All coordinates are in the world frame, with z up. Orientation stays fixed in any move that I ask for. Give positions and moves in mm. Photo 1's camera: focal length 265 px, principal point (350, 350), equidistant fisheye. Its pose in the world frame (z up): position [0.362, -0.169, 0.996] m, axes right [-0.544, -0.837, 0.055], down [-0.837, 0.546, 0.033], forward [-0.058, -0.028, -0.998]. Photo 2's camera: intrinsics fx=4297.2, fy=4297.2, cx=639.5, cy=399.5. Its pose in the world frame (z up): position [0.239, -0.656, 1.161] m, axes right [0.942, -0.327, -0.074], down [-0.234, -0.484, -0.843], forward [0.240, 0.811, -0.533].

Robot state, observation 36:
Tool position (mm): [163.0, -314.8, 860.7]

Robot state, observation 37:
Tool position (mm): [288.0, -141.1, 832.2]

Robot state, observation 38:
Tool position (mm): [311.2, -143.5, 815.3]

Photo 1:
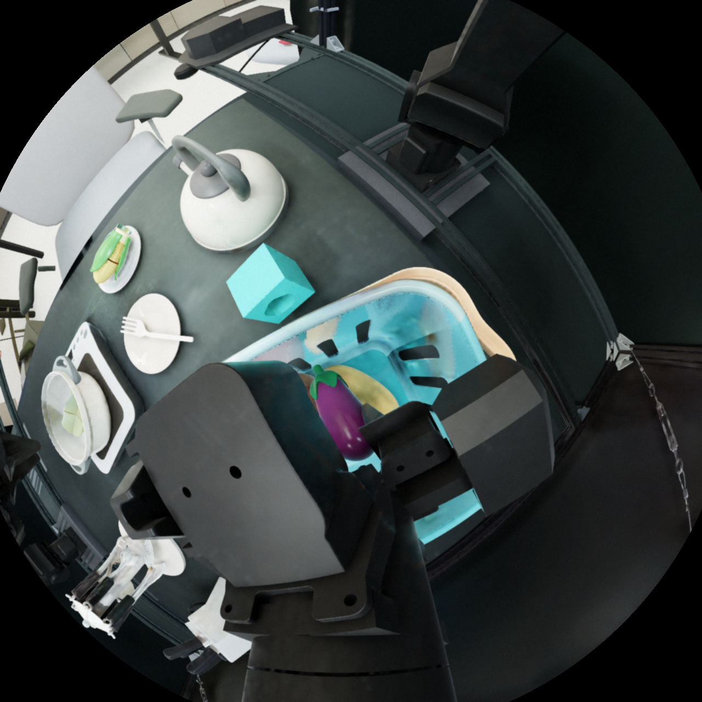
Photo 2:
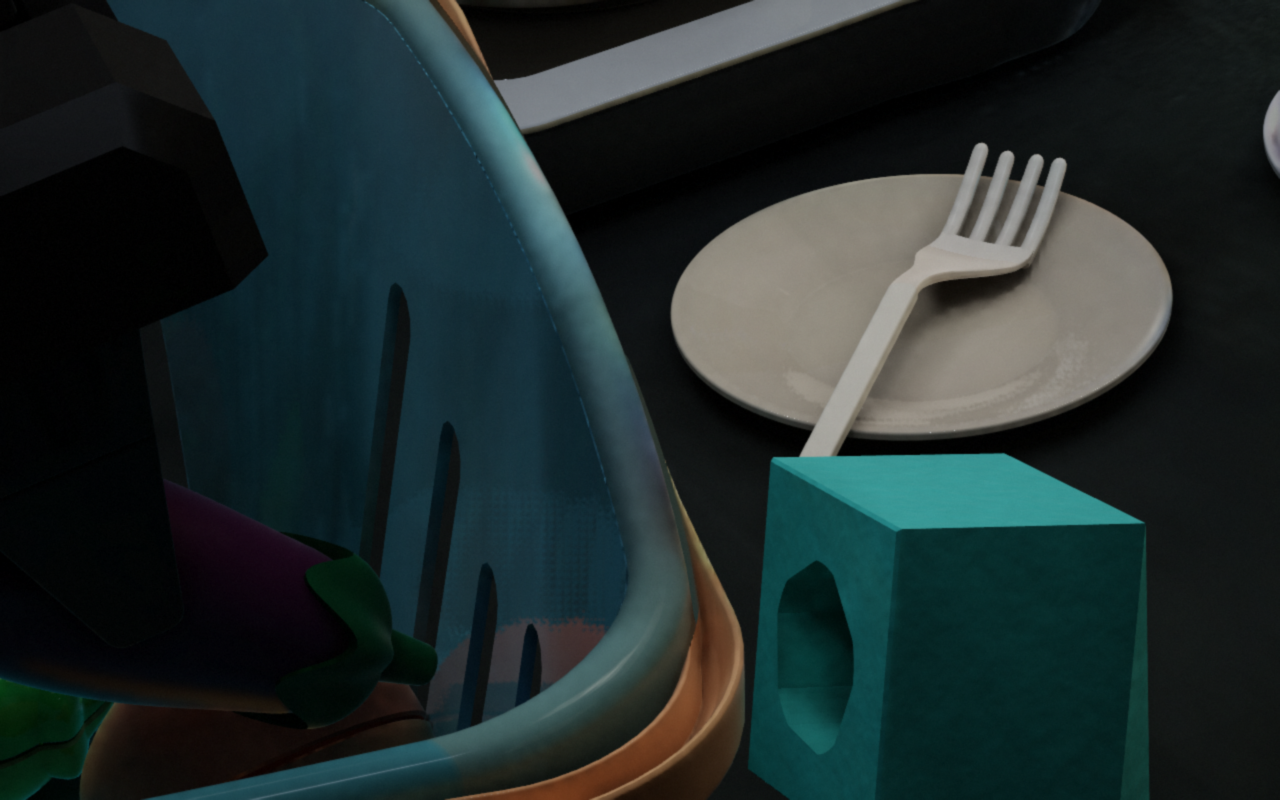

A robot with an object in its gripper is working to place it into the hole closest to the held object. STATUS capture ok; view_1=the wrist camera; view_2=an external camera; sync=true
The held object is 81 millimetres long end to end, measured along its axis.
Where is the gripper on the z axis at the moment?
815.3
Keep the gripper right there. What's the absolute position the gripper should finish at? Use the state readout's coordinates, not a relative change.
[311.2, -143.5, 815.3]
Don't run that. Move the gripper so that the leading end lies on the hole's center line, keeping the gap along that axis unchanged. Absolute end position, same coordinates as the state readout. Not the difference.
[311.1, -143.7, 814.9]
